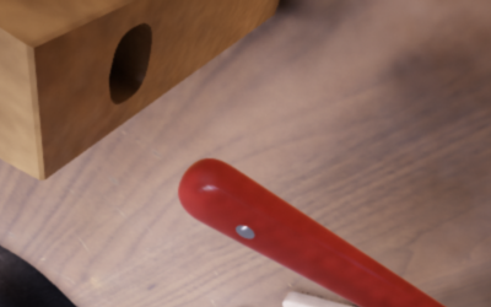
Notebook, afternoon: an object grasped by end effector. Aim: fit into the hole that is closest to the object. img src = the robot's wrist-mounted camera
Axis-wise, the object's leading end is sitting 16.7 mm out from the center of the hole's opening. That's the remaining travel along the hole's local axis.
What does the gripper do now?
Swing the object's tail end 4° towards the camera, pivoting on its leading end. Move the object 13.0 mm up in the image and 5.1 mm towards the camera. Then guide it straight in.
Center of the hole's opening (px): [130, 66]
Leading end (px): [183, 175]
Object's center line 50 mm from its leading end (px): [370, 289]
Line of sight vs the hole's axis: 69°
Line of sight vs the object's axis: 81°
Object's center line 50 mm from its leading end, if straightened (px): [372, 292]
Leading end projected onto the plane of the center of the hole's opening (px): [103, 125]
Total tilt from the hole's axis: 4°
